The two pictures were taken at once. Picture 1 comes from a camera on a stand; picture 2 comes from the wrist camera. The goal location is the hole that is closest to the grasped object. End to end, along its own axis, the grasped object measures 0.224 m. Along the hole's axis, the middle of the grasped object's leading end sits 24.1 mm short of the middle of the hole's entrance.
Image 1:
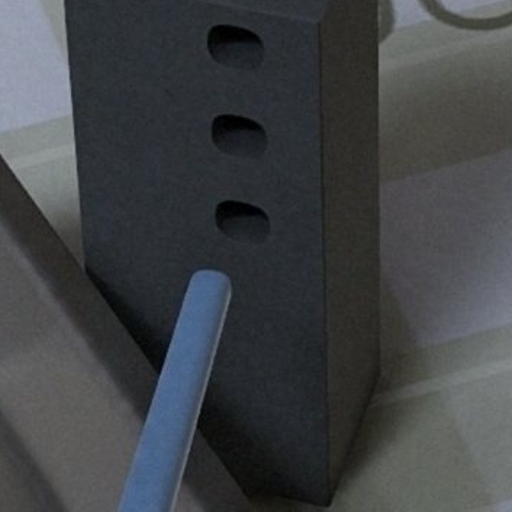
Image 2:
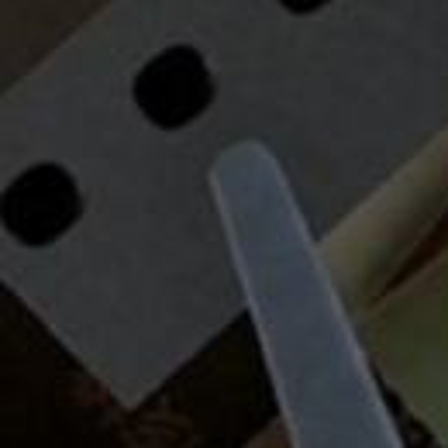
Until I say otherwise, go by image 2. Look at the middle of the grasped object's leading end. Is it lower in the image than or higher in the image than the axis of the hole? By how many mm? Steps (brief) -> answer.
Leading end at (243, 168), hole at (175, 87)
Gap along the axis ≈ 24.1 mm
Pushed straight in, it lands at (145, 57)
Its miss has a component of 34.6 px toward the top of the picture
Scale that way ≈ 10.96 px/mm
Offset = 34.6 / 10.96 = 3.2 mm
Answer: 3.2 mm higher

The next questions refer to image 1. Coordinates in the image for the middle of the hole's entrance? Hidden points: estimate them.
(239, 136)

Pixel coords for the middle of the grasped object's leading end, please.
(212, 282)

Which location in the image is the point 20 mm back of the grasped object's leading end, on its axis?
(181, 389)

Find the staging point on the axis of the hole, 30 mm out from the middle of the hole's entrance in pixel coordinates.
(163, 311)

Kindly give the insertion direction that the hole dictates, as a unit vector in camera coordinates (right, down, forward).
[0.34, -0.68, 0.65]

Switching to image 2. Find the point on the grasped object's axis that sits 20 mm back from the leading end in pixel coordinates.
(289, 291)

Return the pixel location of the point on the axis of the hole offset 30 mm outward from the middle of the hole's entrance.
(305, 234)

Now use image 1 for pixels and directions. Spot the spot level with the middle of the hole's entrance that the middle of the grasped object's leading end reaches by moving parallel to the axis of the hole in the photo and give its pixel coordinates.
(272, 141)

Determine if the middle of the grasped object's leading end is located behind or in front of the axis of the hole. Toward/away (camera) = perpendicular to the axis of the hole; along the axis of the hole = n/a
in front

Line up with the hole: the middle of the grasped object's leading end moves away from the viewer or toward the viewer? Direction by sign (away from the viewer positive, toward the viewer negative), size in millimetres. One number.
1.5

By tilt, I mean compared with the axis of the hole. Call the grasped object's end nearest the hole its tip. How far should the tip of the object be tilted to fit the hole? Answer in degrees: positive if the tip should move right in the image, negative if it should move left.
+4°

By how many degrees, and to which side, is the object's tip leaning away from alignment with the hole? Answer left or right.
4 degrees, left
